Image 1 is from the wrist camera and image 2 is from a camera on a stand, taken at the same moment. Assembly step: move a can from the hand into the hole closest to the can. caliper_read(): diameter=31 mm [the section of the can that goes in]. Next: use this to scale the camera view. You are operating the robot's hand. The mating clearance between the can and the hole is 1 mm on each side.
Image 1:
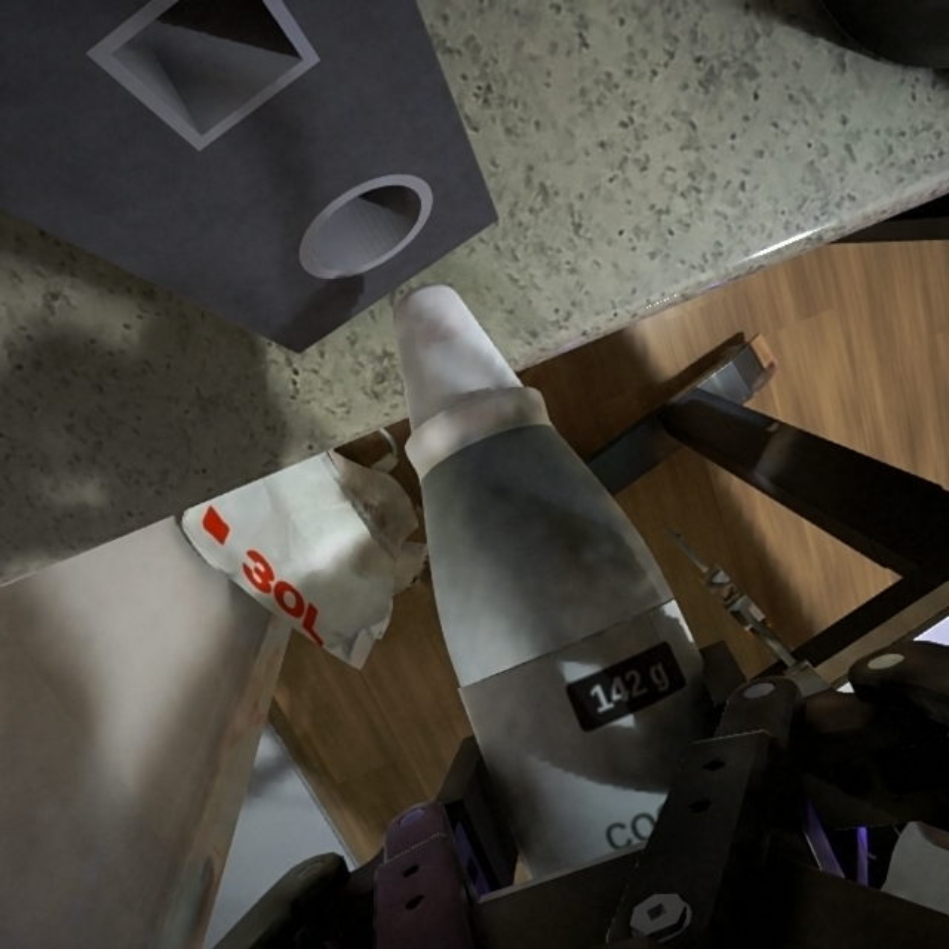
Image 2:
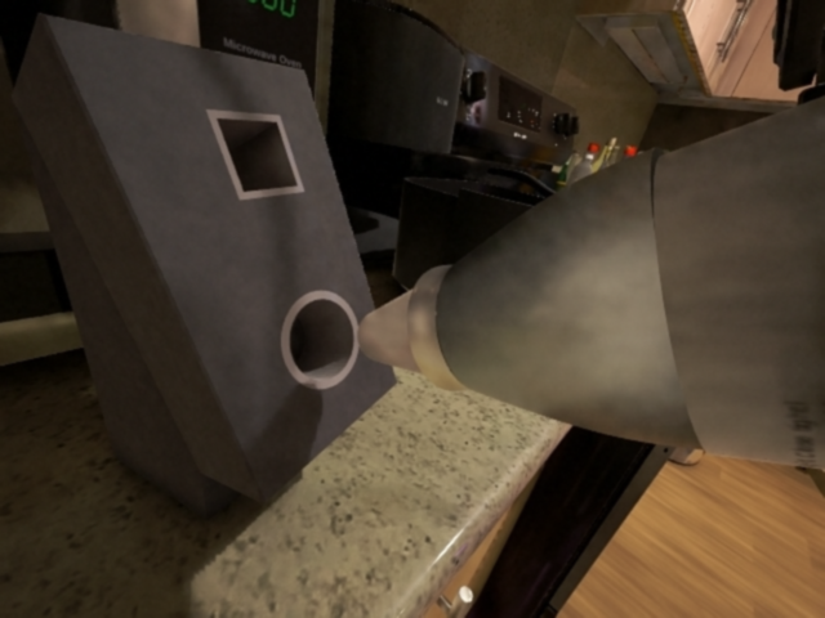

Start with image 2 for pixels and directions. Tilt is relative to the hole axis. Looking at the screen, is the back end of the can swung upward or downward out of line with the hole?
upward
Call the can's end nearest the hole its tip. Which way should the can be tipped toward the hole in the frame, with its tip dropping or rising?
rising
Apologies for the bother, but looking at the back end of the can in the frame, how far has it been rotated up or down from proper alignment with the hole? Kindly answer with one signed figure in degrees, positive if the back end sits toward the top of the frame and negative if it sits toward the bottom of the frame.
+4.0°
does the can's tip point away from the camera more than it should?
yes
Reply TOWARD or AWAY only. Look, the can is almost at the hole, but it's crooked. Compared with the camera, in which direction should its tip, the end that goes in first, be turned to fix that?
TOWARD
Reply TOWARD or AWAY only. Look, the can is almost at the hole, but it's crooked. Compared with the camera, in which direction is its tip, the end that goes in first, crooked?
AWAY
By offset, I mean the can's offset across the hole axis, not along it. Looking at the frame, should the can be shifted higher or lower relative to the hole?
Lower
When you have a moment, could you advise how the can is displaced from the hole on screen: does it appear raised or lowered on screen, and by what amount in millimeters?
Raised, 0.9 mm
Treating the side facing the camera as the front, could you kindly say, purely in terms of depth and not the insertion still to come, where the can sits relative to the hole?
Behind it
